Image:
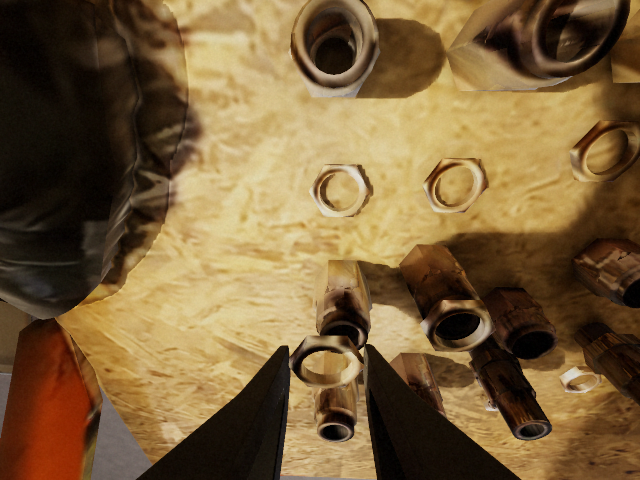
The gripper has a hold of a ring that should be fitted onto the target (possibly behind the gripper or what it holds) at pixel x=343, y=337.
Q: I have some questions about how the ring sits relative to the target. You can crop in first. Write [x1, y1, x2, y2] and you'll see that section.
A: [270, 260, 420, 410]
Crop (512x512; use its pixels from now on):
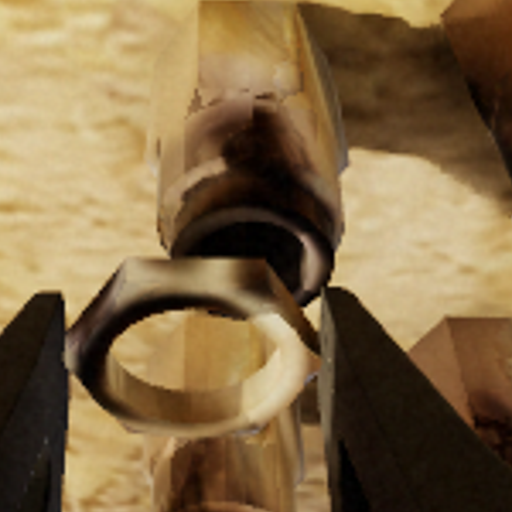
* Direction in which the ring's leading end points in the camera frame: [0.01, -0.49, 0.87]
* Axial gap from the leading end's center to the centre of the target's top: 14.8 mm
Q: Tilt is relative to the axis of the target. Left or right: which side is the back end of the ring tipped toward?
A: Right
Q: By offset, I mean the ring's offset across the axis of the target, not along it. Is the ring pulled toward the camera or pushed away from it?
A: pulled
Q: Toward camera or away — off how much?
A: 4.4 mm toward the camera.
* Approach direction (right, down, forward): [0.04, -0.46, 0.89]
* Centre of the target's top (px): (251, 263)
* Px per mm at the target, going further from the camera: 5.7
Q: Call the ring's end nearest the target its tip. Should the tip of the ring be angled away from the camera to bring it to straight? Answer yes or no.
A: yes
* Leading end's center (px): (193, 337)
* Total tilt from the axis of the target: 2°
